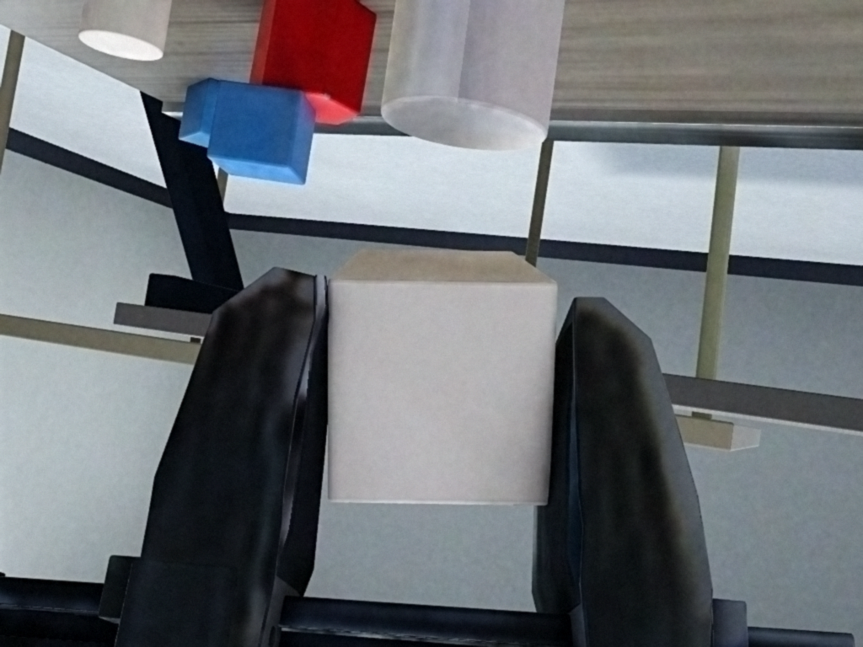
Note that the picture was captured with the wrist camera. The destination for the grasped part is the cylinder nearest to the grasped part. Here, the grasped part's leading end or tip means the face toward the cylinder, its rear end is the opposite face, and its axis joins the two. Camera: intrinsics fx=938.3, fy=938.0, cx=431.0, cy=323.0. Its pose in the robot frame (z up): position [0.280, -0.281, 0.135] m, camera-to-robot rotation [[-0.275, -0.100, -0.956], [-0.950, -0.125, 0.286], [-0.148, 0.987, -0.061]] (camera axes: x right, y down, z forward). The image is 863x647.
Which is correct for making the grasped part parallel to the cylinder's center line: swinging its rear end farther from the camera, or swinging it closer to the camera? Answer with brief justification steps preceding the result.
If it were straight, the grasped part would be seen about 83° from end-on
It's seen about 94° from end-on
Its rear end leans 94 - 83 = 11° farther from the camera, so its leading end points closer to the camera
Answer: closer
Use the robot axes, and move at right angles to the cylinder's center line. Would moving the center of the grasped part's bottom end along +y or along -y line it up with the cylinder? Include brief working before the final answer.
Move right ≈ 0.6 mm, along [-0.29, -0.96, 0.00]
Move farther from the camera ≈ 17.8 mm, along [-0.96, 0.29, 0.00]
y: 0.6 × -0.96 + 17.8 × 0.29 = 4.6 mm
Answer: +y
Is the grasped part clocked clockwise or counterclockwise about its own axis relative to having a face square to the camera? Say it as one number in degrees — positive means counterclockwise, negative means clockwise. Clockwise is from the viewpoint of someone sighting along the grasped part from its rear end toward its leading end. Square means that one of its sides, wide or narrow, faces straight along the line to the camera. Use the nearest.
-1
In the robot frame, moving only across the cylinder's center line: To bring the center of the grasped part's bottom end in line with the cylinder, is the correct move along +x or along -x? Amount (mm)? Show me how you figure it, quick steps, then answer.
Move right ≈ 0.6 mm, along [-0.29, -0.96, 0.00]
Move farther from the camera ≈ 17.8 mm, along [-0.96, 0.29, 0.00]
x: 0.6 × -0.29 + 17.8 × -0.96 = -17.3 mm
Answer: -x, 17.3 mm
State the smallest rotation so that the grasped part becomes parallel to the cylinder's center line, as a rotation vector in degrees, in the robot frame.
[-4, 13, 0]
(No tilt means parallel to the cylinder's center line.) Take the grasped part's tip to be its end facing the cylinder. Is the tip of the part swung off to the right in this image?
No.
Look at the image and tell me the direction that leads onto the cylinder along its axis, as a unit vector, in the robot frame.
[0.00, 0.00, -1.00]
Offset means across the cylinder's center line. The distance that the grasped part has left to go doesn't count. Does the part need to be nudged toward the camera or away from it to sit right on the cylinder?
Away from it
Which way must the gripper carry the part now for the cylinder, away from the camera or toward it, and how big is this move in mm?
Away from the camera, 17.8 mm.
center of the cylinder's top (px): (462, 129)
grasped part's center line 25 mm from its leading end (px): (436, 417)
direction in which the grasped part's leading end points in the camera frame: [0.02, -0.99, -0.14]
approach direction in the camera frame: [0.15, -0.99, 0.06]
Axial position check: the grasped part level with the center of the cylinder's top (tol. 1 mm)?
no
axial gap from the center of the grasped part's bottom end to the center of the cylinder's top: 26.2 mm
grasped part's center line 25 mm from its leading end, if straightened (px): (415, 420)
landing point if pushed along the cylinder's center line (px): (463, 99)
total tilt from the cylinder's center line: 14°
